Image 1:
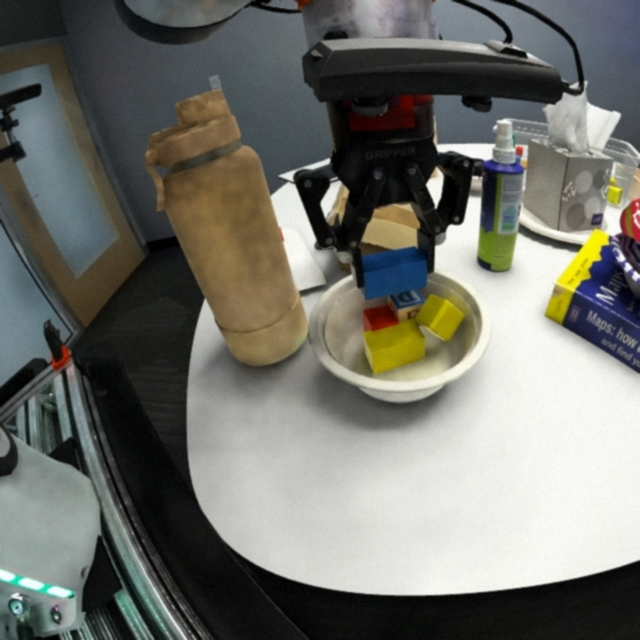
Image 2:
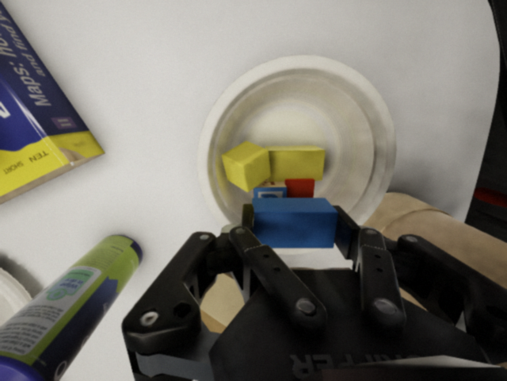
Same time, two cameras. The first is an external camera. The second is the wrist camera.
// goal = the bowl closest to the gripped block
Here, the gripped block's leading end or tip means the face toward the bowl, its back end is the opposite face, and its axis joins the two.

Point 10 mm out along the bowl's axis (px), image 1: (399, 304)
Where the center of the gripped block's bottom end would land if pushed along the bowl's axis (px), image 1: (391, 288)
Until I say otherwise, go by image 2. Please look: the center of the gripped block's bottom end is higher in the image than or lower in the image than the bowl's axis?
Lower
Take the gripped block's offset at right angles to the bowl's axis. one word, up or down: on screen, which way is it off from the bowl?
down
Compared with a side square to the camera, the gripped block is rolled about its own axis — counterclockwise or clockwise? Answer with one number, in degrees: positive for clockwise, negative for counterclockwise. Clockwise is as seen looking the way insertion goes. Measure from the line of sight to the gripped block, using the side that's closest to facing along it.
+20.7
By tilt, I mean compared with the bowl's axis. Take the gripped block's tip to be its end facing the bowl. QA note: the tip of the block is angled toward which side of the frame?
Right
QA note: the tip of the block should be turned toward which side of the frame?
Left
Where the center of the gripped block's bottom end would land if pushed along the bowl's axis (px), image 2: (287, 212)
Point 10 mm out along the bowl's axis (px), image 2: (301, 171)
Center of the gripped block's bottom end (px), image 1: (391, 285)
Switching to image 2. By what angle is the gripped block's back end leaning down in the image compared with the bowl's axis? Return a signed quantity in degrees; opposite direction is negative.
+0.2
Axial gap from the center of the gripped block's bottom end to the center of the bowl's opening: 3.1 mm
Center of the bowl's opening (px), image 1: (399, 314)
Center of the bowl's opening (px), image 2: (297, 168)
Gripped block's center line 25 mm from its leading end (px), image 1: (391, 262)
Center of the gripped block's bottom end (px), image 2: (287, 213)
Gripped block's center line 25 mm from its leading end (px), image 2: (293, 228)
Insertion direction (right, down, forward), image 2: [-0.05, -0.31, 0.95]
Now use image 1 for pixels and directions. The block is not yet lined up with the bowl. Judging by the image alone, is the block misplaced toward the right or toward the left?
Toward the left
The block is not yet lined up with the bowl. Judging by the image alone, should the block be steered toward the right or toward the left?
Toward the right
